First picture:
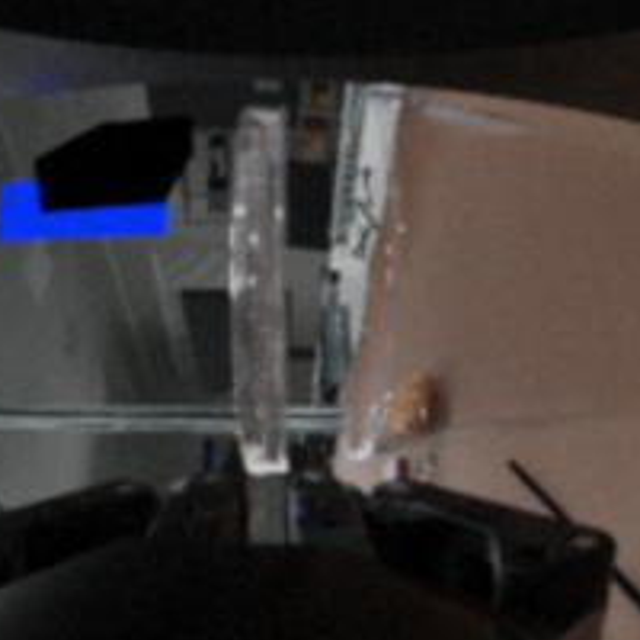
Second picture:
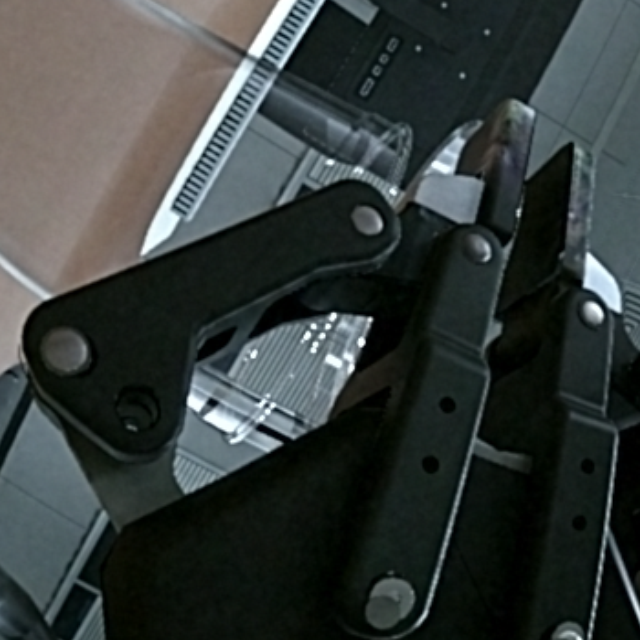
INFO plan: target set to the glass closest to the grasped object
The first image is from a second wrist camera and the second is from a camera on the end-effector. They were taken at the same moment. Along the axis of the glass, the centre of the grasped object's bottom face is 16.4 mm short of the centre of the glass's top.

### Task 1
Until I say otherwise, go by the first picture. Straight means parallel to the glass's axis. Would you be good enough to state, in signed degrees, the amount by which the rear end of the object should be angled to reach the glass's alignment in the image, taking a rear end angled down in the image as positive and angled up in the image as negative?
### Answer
-2°

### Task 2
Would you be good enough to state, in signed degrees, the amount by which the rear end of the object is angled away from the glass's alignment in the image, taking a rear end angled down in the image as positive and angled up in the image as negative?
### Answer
+2°

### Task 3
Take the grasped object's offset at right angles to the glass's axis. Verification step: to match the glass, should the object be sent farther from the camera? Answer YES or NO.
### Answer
NO

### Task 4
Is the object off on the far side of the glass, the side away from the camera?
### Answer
Yes

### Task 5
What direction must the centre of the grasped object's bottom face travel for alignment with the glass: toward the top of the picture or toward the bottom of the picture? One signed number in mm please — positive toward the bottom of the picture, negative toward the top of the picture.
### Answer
-5

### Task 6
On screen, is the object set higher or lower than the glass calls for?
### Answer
lower
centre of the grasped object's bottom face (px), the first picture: [288, 288]
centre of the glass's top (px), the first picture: [351, 271]
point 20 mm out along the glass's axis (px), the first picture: [275, 270]
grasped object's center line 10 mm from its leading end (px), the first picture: [252, 289]
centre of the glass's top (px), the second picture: [316, 282]
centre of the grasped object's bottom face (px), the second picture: [387, 279]
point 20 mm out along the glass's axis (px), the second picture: [381, 317]
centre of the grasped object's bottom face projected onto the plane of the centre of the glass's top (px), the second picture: [334, 250]
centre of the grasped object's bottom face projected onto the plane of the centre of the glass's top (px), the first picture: [347, 289]
